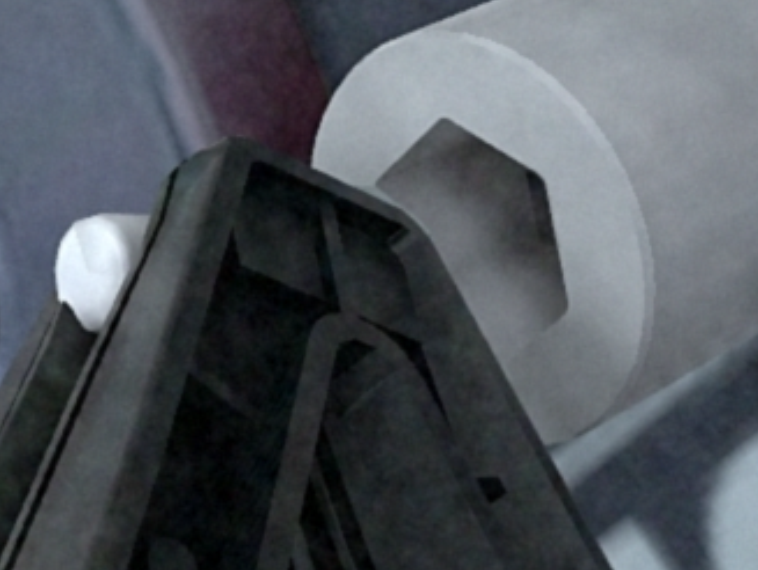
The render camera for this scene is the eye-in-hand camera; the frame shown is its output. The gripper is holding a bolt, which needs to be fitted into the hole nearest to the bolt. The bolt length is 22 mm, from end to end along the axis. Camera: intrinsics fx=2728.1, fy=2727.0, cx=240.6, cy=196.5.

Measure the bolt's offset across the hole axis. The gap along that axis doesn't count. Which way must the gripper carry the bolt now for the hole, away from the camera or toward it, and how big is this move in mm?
Toward the camera, 4.3 mm.

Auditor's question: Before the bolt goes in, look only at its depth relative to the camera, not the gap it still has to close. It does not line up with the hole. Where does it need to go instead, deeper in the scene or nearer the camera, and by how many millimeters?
Nearer the camera, 4.3 mm
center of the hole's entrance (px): (468, 245)
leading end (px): (384, 273)
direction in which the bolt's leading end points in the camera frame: [0.73, 0.01, 0.68]
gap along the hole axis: 2.6 mm
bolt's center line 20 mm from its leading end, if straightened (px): (126, 397)
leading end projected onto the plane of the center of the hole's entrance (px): (414, 259)
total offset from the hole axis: 4.4 mm
